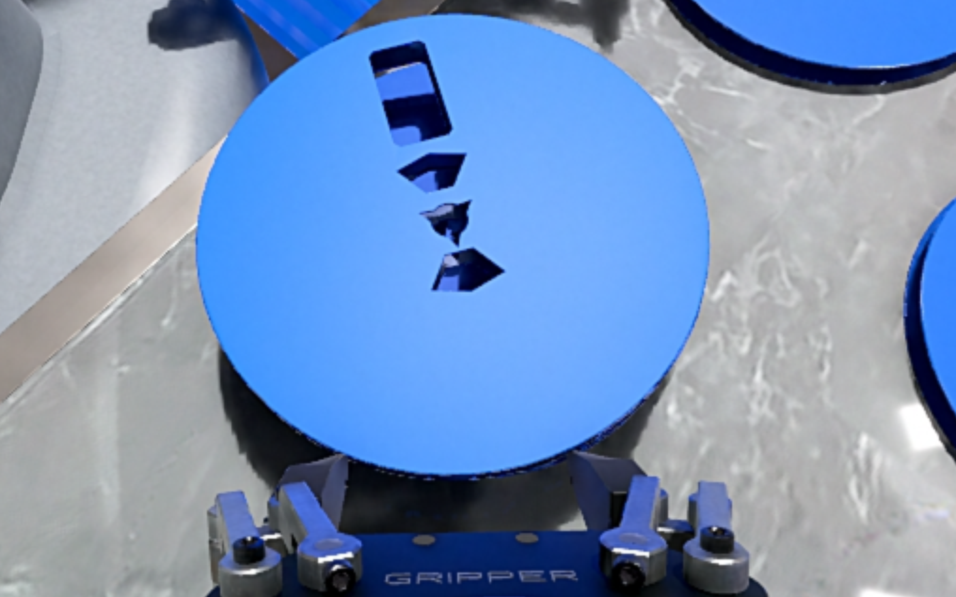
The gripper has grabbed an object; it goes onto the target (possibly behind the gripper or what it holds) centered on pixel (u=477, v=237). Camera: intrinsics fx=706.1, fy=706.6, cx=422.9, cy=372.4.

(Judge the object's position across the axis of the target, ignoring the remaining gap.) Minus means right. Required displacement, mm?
-10.5 mm

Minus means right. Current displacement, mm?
10.5 mm

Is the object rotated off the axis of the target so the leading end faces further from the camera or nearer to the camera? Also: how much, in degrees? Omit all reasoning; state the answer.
1 degree further

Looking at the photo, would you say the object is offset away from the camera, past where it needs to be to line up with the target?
No

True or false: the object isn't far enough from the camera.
True

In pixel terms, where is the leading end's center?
(449, 236)

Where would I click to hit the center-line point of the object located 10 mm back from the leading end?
(449, 222)

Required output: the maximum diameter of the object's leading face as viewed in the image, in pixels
492

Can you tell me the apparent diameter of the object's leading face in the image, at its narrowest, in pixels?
442

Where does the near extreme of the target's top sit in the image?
(471, 460)

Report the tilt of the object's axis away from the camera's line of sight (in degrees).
28

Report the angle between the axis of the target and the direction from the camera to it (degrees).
30

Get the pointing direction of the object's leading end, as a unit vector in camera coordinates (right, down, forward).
[0.04, 0.29, 0.95]

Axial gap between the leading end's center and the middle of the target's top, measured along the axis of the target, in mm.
19.8 mm

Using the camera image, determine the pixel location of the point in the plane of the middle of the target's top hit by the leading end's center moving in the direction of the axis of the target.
(449, 261)

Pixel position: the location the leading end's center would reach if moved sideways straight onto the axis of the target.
(478, 210)
